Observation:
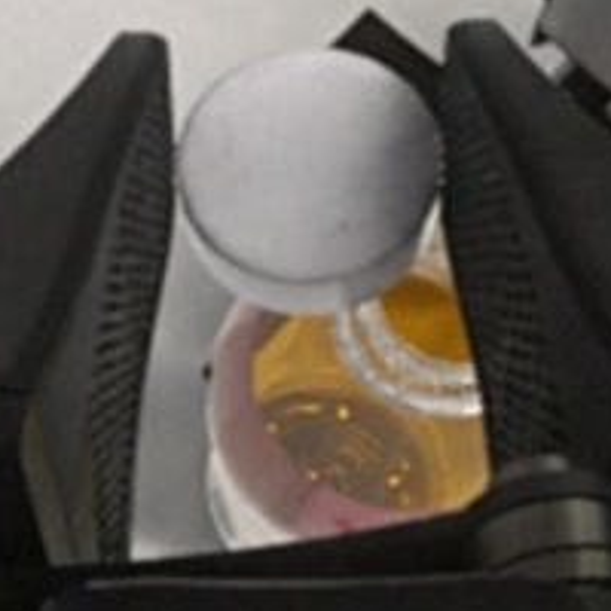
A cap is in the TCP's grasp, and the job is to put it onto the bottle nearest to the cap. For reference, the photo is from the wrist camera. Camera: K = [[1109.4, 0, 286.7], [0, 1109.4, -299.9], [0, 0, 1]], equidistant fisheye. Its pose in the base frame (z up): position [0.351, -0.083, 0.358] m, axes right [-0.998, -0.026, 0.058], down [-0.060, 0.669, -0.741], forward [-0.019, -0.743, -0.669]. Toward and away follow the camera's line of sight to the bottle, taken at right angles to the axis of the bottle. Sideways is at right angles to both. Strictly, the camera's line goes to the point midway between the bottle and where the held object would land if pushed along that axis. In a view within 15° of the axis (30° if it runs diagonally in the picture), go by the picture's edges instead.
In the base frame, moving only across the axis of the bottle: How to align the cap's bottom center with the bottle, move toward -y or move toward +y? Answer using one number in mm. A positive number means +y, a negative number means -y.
7
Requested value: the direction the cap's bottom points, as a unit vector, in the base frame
[-0.10, 0.02, -1.00]
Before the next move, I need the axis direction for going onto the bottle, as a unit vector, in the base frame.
[0.00, 0.00, -1.00]
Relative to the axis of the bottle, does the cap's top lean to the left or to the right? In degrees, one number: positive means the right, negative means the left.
-6
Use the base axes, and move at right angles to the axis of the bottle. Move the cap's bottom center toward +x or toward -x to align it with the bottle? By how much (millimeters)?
-x, 20 mm
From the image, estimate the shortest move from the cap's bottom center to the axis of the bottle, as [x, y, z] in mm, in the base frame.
[-20.0, 7.1, 0.0]
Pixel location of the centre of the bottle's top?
[459, 284]
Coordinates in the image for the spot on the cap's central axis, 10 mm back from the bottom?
[308, 165]
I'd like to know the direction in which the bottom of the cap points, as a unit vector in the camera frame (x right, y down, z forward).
[0.04, 0.76, 0.65]
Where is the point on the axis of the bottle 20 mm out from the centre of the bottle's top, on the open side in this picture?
[492, 231]
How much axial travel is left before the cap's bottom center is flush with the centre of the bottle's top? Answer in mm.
11 mm
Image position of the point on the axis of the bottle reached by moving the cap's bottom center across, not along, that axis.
[477, 256]
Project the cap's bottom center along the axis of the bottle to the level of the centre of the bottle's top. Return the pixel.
[303, 232]
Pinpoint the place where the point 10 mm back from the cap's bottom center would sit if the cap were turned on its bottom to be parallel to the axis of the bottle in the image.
[317, 167]
